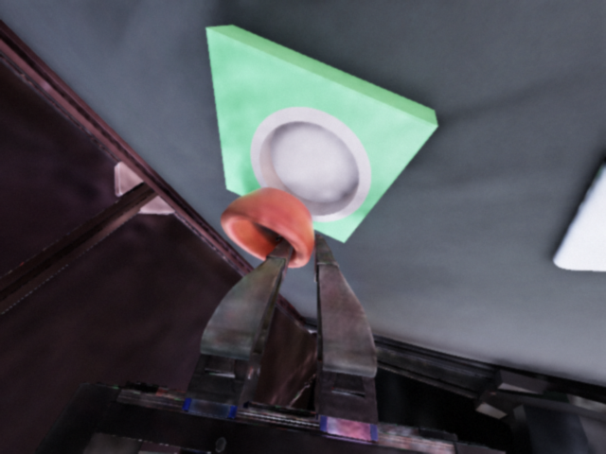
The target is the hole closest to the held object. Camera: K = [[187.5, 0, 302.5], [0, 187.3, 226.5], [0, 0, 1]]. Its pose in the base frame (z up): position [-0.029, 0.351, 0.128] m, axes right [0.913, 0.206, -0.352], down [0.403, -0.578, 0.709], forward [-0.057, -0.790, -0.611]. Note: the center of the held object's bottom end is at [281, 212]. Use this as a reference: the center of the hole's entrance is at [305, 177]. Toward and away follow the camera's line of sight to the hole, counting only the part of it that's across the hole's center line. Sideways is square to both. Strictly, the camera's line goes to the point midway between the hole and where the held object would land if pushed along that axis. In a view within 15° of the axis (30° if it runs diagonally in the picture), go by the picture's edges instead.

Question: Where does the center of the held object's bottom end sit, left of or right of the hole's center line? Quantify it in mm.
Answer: left, 1.4 mm
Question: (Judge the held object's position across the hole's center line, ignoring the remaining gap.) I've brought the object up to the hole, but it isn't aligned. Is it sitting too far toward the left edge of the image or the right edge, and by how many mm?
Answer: The left edge, 1.4 mm
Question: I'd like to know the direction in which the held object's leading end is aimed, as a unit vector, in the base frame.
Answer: [-0.02, 0.10, -1.00]
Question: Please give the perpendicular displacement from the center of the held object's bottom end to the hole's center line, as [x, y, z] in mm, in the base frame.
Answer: [9.6, 33.5, 0.0]
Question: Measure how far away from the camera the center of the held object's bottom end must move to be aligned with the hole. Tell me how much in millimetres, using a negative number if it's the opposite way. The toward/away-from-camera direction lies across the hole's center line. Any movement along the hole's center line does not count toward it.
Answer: -34.9
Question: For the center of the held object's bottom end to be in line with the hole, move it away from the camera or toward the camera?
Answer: toward
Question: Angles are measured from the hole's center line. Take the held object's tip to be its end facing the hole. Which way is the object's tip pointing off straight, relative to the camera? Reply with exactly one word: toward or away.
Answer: toward
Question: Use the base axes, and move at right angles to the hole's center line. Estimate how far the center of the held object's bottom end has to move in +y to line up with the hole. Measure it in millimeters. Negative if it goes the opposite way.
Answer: 33.5
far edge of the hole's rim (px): [287, 206]
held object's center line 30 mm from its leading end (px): [264, 242]
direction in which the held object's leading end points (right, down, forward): [0.35, -0.77, 0.53]
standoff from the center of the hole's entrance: 10.0 mm
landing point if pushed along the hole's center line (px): [286, 204]
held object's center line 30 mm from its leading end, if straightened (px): [264, 240]
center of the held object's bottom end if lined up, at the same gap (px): [300, 185]
